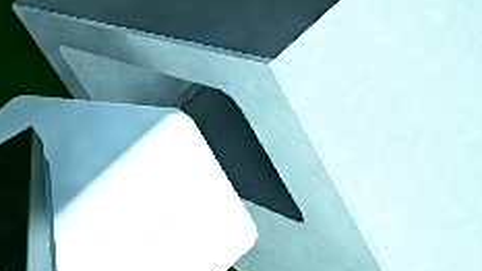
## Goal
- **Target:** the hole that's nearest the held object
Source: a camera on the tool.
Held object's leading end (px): (130, 153)
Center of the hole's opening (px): (167, 125)
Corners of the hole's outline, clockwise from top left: (54, 43), (231, 92), (310, 227), (123, 147)
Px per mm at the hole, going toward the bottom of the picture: 5.6
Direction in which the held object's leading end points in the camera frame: [0.73, -0.64, 0.25]
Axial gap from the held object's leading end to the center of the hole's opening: 8.6 mm
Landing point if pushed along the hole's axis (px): (165, 121)
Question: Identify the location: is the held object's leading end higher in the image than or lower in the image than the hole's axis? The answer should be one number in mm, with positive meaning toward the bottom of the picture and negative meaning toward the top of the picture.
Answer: -0.7
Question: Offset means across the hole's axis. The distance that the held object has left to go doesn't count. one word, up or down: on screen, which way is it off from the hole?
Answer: up
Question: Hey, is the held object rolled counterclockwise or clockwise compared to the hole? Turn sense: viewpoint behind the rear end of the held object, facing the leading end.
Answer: Counterclockwise
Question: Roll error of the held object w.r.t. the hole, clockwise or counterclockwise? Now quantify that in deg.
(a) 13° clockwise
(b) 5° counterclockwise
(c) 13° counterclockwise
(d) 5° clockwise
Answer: b
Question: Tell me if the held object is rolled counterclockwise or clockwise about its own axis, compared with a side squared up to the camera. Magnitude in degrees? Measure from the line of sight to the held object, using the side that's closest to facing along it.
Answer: Clockwise, 25°
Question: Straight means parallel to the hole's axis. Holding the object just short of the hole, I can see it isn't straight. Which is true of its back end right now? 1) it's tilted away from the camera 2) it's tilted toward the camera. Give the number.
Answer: 2
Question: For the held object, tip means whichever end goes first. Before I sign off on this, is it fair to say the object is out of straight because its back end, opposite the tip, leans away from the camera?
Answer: No
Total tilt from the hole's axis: 6°
